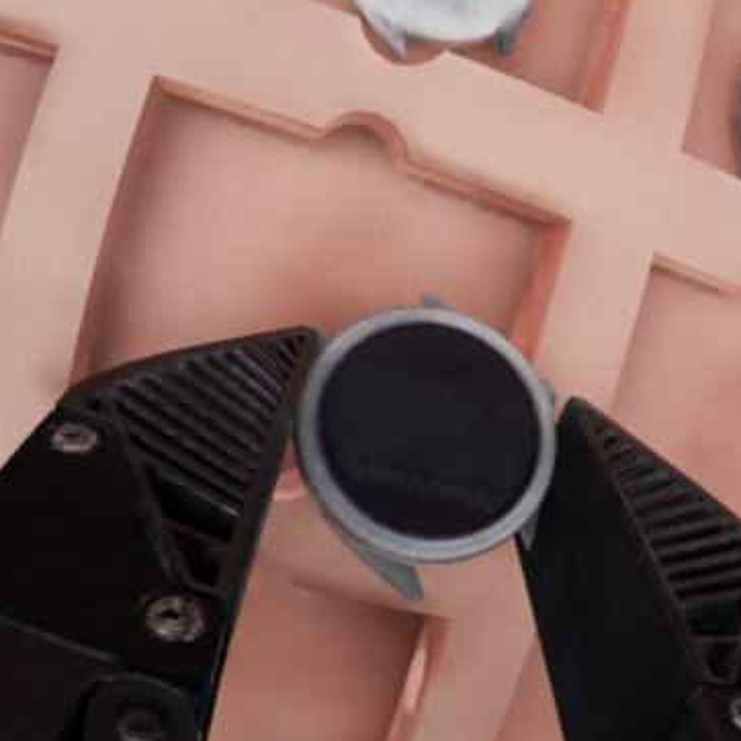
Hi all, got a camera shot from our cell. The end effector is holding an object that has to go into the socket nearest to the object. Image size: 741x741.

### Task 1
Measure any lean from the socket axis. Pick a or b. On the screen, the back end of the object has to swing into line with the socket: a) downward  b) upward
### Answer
a

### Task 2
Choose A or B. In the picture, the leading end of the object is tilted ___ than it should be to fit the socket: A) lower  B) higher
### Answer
A

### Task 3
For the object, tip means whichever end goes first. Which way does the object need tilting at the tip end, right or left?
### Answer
Right

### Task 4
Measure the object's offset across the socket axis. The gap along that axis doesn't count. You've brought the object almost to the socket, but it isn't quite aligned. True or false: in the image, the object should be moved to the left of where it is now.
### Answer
True

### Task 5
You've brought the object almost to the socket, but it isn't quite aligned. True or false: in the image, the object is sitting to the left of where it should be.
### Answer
False

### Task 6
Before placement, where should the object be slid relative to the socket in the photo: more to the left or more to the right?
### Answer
It should be slid more to the left.

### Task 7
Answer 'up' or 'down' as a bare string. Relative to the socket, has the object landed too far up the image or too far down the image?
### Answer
down
